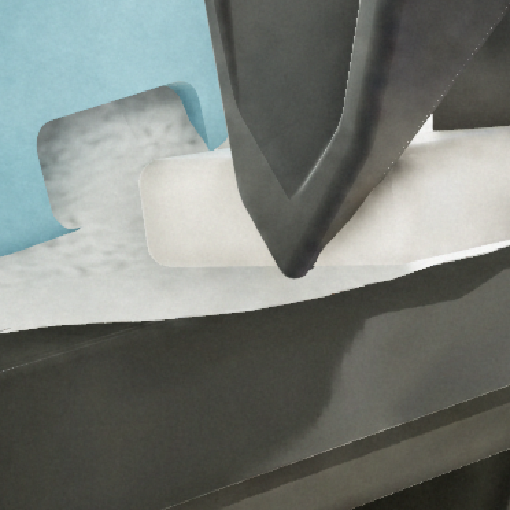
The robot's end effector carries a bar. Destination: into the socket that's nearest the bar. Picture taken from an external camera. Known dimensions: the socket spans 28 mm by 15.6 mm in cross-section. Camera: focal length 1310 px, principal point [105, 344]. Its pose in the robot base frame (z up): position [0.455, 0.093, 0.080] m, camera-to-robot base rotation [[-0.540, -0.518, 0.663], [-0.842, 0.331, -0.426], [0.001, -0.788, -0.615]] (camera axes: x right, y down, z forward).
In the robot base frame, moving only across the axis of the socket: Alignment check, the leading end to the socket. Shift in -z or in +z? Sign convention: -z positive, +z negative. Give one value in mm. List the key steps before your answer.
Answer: Move down in the image ≈ -6.3 mm, along [-0.43, 0.28, -0.86]
Move away from the camera ≈ -1.1 mm, along [-0.12, -0.96, -0.25]
z: -6.3 × -0.86 + -1.1 × -0.25 = 5.7 mm
Answer: -5.7
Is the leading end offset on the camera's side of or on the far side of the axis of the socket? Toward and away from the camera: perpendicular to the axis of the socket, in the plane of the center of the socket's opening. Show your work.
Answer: Leading end at [216, 200], socket at [127, 153]
Gap along the axis ≈ 21.7 mm
Pushed straight in, it lands at [133, 197]
Its miss has a component of 6.3 px away from the camera
Scale that way ≈ 5.98 px/mm
Offset = 6.3 / 5.98 = 1.1 mm
Answer: Far side
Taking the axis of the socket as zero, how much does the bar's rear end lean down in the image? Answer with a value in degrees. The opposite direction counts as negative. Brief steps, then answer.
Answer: Leading end at [216, 200]
30 mm back along its center line: [369, 193]
If it were straight, that would be at [367, 205]
The difference has a component of 11.5 px up in the image
At about 9.07 px/mm, that's 11.5 / 9.07 = 1.3 mm
Its rear end leans asin(1.3 / 30) = 2° that way, so its leading end points down in the image
Answer: -2
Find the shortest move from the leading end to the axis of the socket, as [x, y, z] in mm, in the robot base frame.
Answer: [2.8, -0.7, 5.7]
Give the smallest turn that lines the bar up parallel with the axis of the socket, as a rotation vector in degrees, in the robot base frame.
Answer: [-1, -2, -1]
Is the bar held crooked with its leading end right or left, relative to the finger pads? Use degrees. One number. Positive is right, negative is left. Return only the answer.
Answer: -3
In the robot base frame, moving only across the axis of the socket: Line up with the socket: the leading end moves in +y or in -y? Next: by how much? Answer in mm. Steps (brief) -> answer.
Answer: Move down in the image ≈ -6.3 mm, along [-0.43, 0.28, -0.86]
Move away from the camera ≈ -1.1 mm, along [-0.12, -0.96, -0.25]
y: -6.3 × 0.28 + -1.1 × -0.96 = -0.7 mm
Answer: 0.7 mm -y
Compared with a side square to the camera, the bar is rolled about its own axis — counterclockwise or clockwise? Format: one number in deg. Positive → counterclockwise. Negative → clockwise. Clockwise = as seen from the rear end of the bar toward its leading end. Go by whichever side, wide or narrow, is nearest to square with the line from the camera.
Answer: 6
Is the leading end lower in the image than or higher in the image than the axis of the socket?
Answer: Lower
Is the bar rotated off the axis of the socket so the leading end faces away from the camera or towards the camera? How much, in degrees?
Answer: 1° towards
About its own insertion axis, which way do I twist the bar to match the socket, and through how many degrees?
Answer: Counterclockwise, through 9 degrees.
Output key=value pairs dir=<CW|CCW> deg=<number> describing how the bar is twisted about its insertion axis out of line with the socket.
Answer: dir=CW deg=9
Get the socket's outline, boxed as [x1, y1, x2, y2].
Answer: [29, 76, 217, 234]
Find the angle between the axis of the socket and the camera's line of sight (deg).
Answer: 30
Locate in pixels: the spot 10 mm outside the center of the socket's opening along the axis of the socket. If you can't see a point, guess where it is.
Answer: [163, 152]
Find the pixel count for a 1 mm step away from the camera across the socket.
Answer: 6.0
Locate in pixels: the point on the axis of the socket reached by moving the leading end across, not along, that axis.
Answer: [210, 151]
